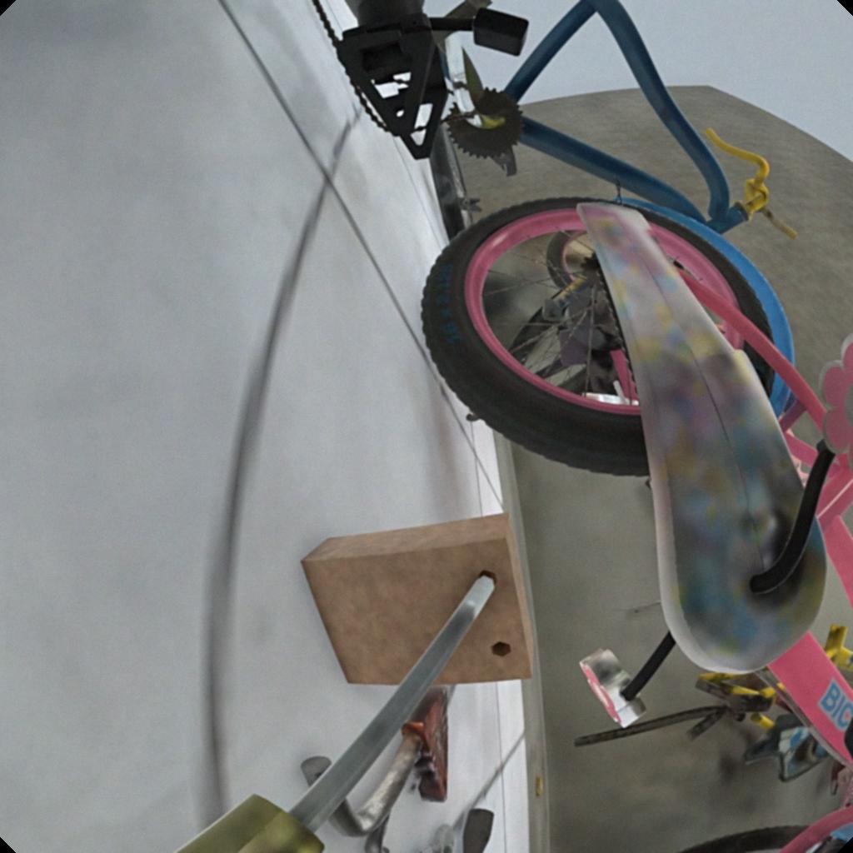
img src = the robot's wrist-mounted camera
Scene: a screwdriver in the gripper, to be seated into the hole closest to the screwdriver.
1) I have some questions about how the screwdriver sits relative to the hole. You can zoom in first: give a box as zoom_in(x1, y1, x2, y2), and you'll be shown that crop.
zoom_in(450, 550, 550, 650)
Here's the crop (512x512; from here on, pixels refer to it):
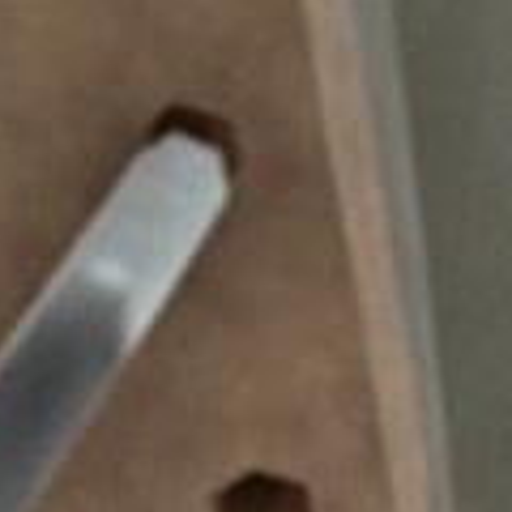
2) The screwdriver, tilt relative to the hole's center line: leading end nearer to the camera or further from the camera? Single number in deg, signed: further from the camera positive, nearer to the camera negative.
-4
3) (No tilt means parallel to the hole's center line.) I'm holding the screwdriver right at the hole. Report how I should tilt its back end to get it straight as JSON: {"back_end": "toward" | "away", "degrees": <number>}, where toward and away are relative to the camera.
{"back_end": "toward", "degrees": 4}
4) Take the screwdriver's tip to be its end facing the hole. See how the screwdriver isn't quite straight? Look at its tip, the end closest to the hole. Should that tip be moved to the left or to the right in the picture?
Left
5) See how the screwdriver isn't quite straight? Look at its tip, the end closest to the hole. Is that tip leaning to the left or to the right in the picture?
Right
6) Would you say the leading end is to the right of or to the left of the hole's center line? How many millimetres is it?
right, 0.3 mm
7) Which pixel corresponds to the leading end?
(184, 173)
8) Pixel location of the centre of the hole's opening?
(184, 152)
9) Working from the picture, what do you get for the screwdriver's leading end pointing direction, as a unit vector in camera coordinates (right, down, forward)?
[0.42, -0.17, 0.89]
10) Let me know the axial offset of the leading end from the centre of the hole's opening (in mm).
2.9 mm
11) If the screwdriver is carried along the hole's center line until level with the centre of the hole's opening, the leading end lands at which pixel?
(188, 152)
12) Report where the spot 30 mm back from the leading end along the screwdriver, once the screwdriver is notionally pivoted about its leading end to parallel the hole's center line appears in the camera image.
(124, 437)
